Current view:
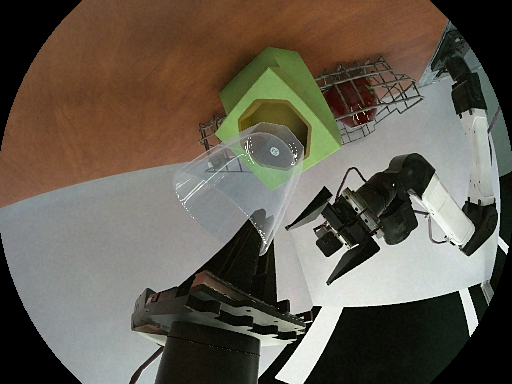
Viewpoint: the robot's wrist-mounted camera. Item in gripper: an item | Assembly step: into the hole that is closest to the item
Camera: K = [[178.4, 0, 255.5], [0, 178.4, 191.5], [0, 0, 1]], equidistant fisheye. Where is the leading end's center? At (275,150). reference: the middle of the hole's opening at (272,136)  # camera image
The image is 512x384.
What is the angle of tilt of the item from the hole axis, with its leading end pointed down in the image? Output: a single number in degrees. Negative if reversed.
-7
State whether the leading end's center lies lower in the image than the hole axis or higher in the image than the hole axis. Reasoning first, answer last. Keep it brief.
Leading end at (275,150), hole at (272,136)
Gap along the axis ≈ 11.7 mm
Pushed straight in, it lands at (279,145)
Its miss has a component of 8.0 px down in the image
Scale that way ≈ 0.87 px/mm
Offset = 8.0 / 0.87 = 9.2 mm
Answer: lower
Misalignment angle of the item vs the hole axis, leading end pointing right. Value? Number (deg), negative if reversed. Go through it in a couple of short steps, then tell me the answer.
Leading end at (275,150)
50 mm back along its center line: (247,181)
If it were straight, that would be at (255,177)
The difference has a component of 8.0 px left
At about 1.18 px/mm, that's 8.0 / 1.18 = 6.8 mm
Its back end leans asin(6.8 / 50) = 8° that way, so its leading end points right
Answer: 8
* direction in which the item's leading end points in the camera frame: [0.52, -0.65, 0.56]
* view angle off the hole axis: 29°
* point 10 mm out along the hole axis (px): (269,140)
